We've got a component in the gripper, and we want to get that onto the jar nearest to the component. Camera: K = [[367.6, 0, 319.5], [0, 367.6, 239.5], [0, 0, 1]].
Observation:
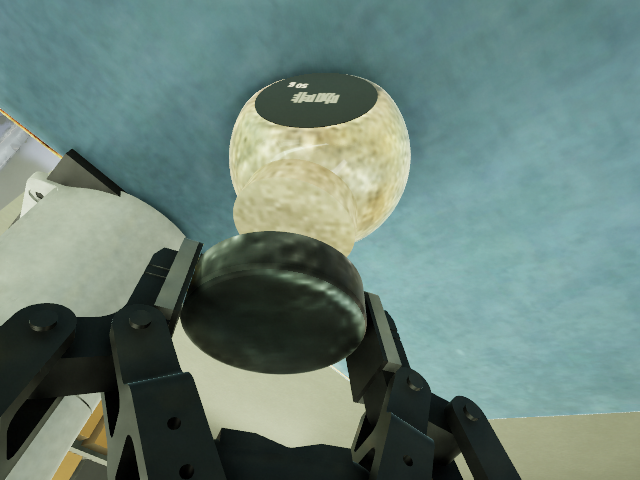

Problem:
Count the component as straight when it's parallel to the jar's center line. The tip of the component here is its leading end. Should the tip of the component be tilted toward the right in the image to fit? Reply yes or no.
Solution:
yes
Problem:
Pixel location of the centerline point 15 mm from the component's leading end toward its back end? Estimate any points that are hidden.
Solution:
(274, 327)
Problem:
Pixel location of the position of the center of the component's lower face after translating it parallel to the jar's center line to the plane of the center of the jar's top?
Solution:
(299, 237)
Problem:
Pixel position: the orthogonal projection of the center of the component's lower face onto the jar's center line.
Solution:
(270, 285)
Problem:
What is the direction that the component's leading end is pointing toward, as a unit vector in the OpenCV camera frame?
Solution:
[0.00, -0.68, 0.73]
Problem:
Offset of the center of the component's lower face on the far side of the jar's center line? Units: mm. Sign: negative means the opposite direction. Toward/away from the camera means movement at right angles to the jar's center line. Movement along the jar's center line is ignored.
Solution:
3
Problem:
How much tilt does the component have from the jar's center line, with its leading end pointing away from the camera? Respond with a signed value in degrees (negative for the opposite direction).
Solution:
6
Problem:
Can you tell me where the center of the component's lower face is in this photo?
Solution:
(278, 294)
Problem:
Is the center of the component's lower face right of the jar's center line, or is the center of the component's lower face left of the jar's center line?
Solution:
right
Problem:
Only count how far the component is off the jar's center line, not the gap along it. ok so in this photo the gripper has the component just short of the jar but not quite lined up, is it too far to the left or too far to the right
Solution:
too far to the right
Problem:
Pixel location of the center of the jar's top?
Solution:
(292, 229)
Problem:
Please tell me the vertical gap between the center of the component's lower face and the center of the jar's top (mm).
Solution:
31 mm
